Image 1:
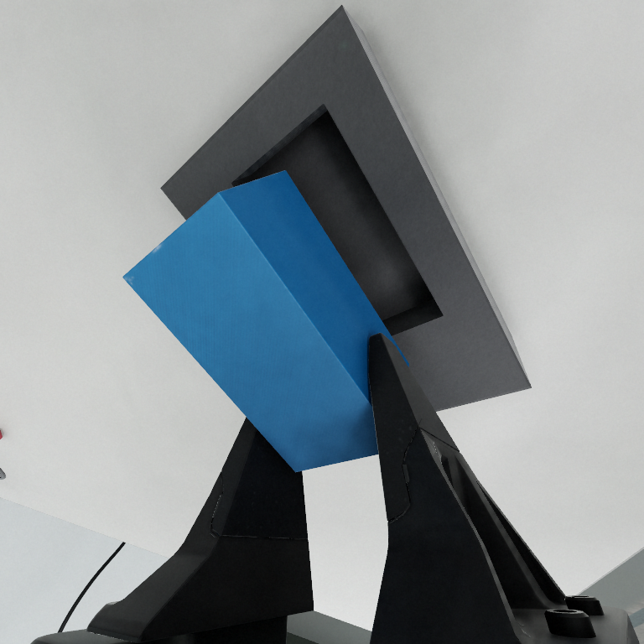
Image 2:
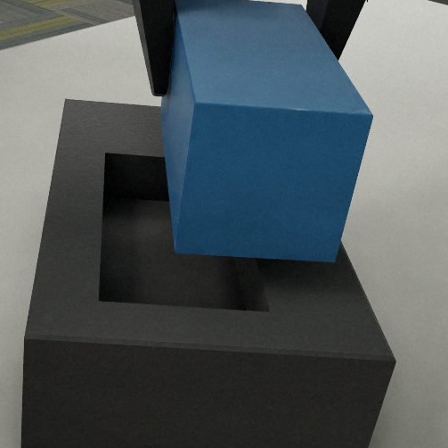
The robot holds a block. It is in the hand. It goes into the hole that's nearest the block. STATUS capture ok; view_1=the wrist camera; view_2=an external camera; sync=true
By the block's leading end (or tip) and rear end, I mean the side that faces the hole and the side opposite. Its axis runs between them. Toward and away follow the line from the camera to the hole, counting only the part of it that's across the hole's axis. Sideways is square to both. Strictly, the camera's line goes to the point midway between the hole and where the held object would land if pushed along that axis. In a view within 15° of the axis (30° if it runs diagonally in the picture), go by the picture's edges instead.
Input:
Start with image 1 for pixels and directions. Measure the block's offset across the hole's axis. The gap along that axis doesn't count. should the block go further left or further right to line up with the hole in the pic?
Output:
further right
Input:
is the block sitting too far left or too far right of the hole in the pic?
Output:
too far left
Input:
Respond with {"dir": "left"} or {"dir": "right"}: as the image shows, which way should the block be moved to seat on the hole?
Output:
{"dir": "right"}
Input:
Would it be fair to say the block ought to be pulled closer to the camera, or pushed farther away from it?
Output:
pulled
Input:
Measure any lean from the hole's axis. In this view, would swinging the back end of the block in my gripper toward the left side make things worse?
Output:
Yes
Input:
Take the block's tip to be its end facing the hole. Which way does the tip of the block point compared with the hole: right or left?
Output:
Right
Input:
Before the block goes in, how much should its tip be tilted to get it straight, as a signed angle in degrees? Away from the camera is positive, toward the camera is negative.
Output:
-1.5°
